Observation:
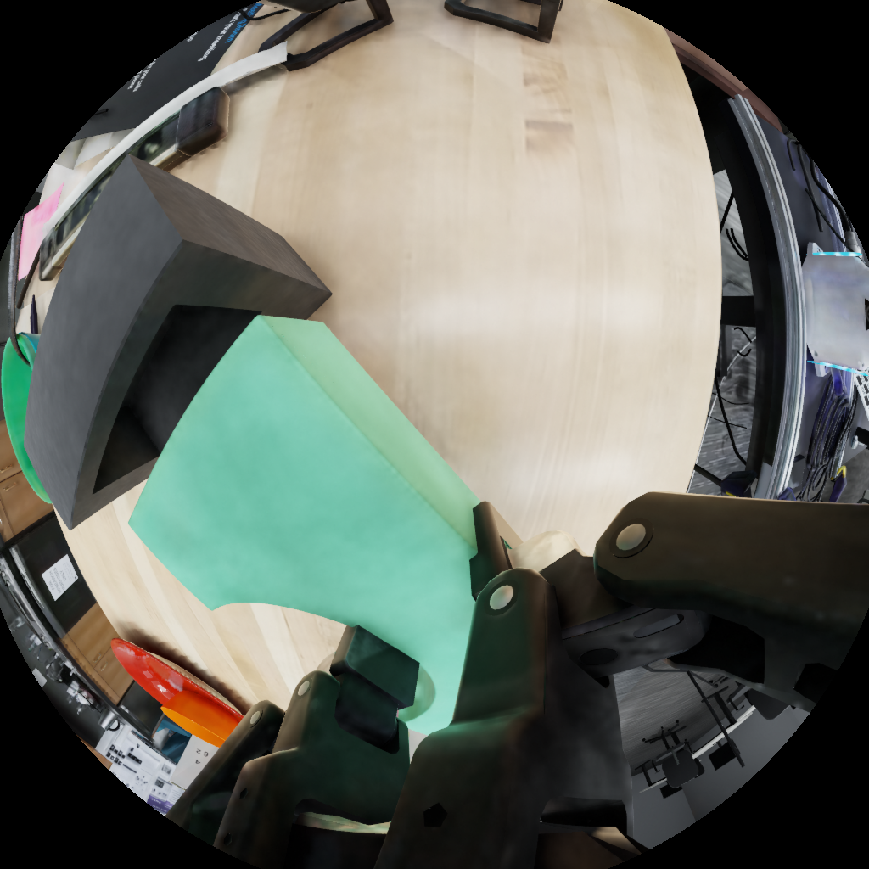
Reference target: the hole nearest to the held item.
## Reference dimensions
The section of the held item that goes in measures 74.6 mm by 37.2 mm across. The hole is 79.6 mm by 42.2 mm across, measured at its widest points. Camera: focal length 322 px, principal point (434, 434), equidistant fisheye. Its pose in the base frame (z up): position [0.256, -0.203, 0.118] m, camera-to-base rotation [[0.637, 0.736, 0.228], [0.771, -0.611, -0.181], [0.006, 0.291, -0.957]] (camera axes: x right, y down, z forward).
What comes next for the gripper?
Shift the held item 8.2 mm down in the image and 17.9 mm away from the camera. Then guide it straight in.
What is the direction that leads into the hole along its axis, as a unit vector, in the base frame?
[-1.00, 0.00, 0.00]
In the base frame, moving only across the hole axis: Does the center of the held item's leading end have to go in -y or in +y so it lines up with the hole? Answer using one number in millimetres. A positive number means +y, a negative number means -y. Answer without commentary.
-18.0
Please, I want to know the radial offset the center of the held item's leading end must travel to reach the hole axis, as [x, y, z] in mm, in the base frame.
[0.0, -18.0, -7.8]
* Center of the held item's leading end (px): (208, 422)
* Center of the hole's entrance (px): (162, 404)
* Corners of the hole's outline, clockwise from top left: (174, 304), (262, 311), (162, 454), (91, 495)
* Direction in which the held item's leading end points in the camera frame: [-0.64, -0.73, -0.24]
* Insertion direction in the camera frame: [-0.64, -0.74, -0.23]
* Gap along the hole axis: 20.6 mm
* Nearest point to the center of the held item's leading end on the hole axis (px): (197, 452)
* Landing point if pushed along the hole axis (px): (169, 367)
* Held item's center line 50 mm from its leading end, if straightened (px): (335, 556)
